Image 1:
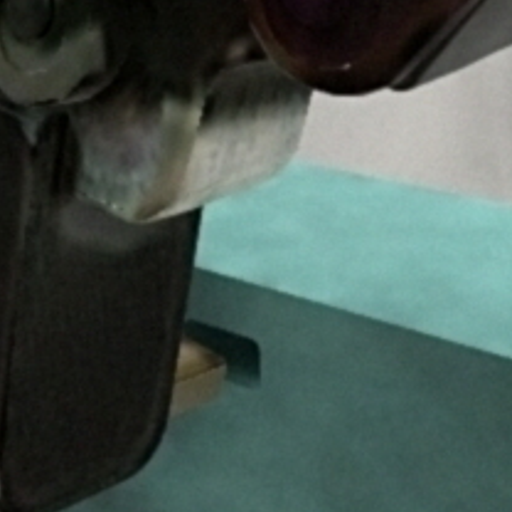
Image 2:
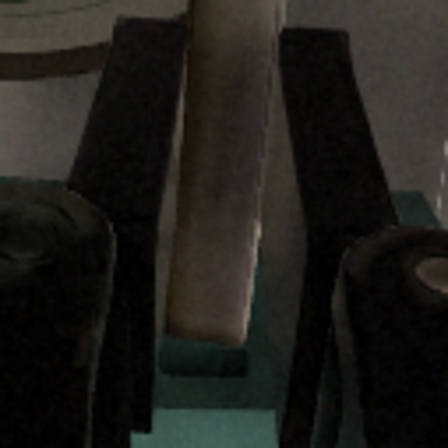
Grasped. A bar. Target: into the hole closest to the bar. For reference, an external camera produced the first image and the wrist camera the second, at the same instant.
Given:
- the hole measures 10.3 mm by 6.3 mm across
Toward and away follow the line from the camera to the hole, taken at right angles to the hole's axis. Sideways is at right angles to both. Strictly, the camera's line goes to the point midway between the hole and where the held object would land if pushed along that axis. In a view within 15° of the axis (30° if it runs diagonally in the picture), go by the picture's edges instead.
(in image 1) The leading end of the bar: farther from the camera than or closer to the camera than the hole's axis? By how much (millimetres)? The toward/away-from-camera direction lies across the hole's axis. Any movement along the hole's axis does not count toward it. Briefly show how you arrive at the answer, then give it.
Image 1: leading end at (192, 361), hole at (222, 354)
Image 2: leading end at (205, 329), hole at (204, 361)
Let g be the gap along the axis, d the offset away from image 1's camera, and s the offset downward in image 1
s ≈ -1.0 mm
In image 1 it looks 3.0 mm out along the axis: 0.72 g + 0.69 d = 3.0
In image 2 it looks -0.2 mm across the axis (right is positive): 0.69 d - 0.72 s = -0.2
Solving: g = 5.4 mm, d = -1.3 mm
Answer: 1.3 mm closer

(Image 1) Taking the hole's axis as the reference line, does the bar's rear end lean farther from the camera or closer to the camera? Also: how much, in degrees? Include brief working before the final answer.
If it were straight, the bar would be seen about 48° from end-on
It's seen about 42° from end-on
Its rear end leans 48 - 42 = 6° closer to the camera, so its leading end points farther from the camera
Answer: 6° closer

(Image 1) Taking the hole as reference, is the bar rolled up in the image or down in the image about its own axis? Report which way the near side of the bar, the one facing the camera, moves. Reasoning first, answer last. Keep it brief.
Across its leading end, its midline runs from (187, 381) to (197, 341)
Matched to the hole, that would run from (190, 383) to (194, 339)
So it's rolled about 11° down in the image
Answer: Down

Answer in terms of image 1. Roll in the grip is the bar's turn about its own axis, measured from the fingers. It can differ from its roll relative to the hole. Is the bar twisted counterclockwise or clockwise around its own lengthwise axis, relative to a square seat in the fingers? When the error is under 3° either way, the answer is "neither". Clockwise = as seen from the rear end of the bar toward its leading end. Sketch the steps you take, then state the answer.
Across its leading end, its midline runs from (187, 381) to (197, 341)
Square in the fingers, that would run from (189, 382) to (195, 340)
So it's rolled about 6° clockwise
Answer: Clockwise

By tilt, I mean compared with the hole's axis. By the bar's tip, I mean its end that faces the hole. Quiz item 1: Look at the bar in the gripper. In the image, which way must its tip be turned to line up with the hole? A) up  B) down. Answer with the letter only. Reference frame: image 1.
A

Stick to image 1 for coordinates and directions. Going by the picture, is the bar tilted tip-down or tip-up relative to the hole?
tip-down
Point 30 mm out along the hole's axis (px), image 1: (28, 472)
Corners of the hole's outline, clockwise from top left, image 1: (184, 316), (260, 341), (260, 393), (186, 366)
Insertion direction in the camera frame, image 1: [0.73, -0.38, 0.57]
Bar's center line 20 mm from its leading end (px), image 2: (220, 184)
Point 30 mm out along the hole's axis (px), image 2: (225, 123)
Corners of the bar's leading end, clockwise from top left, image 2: (169, 309), (248, 321), (243, 349), (161, 337)
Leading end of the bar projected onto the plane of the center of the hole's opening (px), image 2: (202, 369)
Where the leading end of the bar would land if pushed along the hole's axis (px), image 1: (224, 342)

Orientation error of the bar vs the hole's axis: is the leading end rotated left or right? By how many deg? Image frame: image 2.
1° left

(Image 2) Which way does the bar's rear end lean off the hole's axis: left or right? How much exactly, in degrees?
1° right
